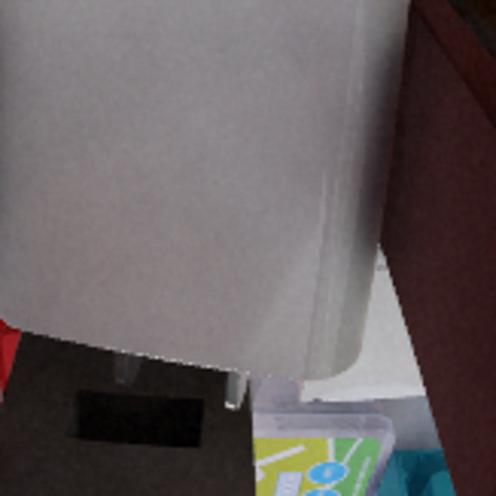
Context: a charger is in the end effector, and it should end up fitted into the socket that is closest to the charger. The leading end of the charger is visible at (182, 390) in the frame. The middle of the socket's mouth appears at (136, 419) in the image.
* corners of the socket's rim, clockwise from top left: (73, 389), (204, 399), (204, 448), (64, 437)
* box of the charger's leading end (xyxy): [115, 362, 248, 419]
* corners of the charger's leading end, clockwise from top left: (131, 362), (248, 386), (237, 419), (115, 393)
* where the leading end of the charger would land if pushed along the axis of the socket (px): (180, 408)
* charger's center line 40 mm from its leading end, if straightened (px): (207, 76)
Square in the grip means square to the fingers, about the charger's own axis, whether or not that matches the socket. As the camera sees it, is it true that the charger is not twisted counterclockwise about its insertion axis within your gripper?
Yes
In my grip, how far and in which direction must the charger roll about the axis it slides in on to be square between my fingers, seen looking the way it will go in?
15° counterclockwise
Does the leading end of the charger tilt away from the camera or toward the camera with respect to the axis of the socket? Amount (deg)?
toward, 1 degree
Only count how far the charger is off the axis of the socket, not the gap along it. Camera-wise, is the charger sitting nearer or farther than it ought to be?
farther
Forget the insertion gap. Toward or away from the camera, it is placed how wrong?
Too far away from the camera
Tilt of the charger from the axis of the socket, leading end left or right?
right
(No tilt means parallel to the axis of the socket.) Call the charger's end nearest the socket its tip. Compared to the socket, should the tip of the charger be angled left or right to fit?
Left.
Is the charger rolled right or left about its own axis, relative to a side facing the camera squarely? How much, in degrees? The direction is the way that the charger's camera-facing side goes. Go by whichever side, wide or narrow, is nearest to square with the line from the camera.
left, 16 degrees
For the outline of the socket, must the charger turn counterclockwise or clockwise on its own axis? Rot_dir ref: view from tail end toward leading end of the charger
counterclockwise
